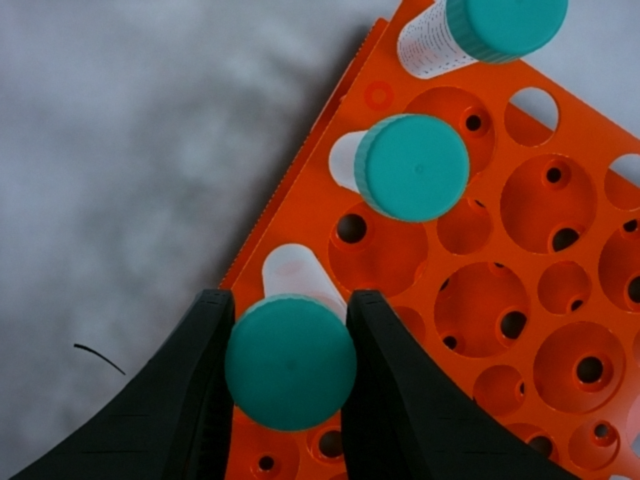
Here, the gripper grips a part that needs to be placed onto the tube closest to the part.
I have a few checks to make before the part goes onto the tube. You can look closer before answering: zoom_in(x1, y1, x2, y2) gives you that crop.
zoom_in(170, 200, 450, 480)
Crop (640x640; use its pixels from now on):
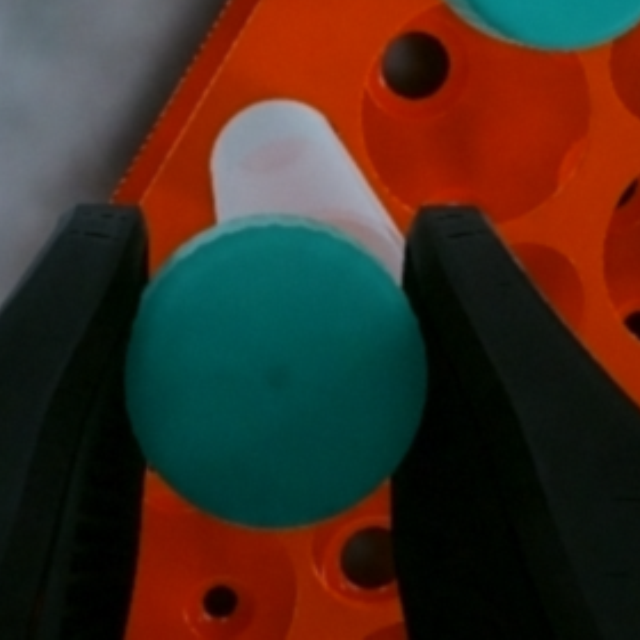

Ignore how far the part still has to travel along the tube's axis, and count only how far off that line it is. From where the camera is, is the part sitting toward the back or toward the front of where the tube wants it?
front

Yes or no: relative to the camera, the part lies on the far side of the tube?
No

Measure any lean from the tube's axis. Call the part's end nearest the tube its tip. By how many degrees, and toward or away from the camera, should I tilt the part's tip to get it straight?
11 degrees, toward the camera.

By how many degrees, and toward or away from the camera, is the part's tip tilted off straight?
11 degrees, away from the camera.

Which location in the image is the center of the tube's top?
(328, 306)

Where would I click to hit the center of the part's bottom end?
(272, 359)

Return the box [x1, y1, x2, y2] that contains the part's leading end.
[126, 213, 416, 506]

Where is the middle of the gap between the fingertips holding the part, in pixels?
(272, 294)

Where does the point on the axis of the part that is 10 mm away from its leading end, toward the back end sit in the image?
(277, 377)

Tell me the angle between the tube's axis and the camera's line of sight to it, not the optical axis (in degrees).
17°

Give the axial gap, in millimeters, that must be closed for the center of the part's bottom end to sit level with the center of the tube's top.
16.3 mm

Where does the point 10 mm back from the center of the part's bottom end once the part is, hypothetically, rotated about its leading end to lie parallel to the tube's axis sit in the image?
(282, 406)

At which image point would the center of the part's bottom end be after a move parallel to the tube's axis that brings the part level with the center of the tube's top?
(259, 297)

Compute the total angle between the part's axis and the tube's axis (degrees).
11°
